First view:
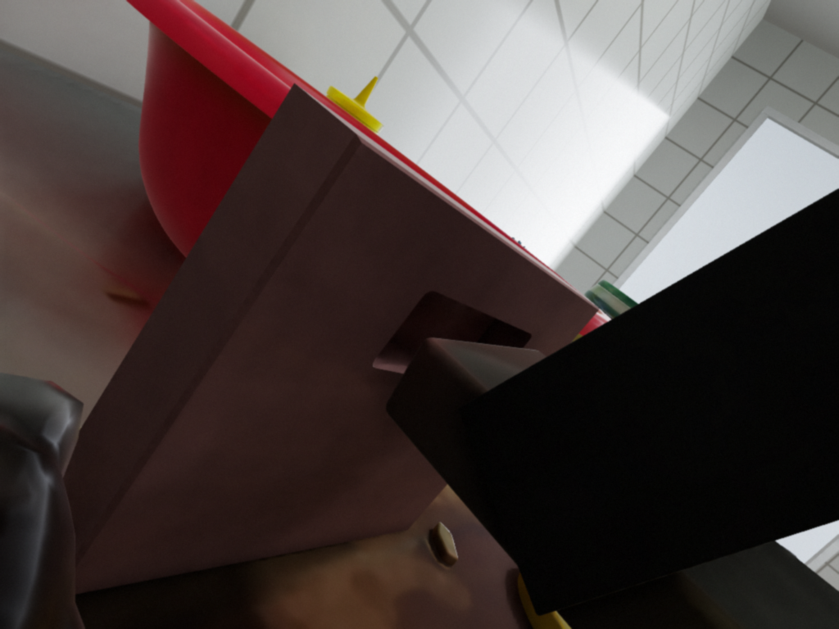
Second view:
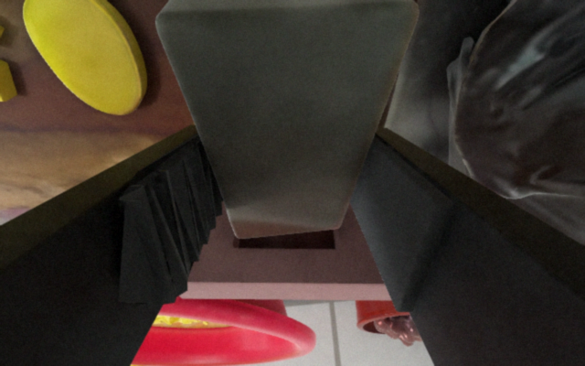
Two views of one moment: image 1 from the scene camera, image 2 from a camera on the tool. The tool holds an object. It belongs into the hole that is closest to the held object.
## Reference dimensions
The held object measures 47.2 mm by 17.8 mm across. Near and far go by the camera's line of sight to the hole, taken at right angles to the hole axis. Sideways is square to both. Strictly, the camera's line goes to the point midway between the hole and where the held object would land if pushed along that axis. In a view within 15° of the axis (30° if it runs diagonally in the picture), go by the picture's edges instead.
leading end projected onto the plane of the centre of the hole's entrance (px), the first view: (455,359)
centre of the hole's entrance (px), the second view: (286,229)

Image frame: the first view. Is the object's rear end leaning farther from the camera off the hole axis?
no

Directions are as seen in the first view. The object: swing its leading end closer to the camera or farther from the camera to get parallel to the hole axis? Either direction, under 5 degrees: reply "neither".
neither
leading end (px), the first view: (468,373)
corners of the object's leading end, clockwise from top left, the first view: (421,331), (538,348), (501,402), (378,405)
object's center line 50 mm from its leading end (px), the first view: (661,554)
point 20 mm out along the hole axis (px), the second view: (286,203)
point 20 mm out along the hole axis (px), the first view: (522,410)
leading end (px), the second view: (286,218)

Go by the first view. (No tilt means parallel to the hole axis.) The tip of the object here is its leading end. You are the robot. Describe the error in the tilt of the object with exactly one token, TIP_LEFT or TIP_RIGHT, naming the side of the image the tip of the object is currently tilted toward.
TIP_LEFT

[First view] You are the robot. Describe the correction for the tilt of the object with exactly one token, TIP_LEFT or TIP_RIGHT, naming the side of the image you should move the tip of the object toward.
TIP_RIGHT
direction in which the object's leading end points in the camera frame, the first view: [-0.60, -0.54, 0.59]

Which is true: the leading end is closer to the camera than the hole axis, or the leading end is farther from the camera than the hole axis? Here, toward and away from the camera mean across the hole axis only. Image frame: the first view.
farther

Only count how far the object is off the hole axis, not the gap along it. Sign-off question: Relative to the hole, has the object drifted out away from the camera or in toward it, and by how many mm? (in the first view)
Out away from the camera, 1 mm

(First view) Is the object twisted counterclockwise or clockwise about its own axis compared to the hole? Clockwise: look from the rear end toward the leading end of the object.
counterclockwise

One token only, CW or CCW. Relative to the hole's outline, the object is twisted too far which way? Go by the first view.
CCW
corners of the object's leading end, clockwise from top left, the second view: (237,206), (331,198), (339,230), (236,240)
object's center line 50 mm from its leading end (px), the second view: (286,132)
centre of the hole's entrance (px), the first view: (463,348)
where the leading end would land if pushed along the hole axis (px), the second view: (286,223)

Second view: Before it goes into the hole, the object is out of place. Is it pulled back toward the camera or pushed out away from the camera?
Pushed out

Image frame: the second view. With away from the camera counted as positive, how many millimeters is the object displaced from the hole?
3 mm
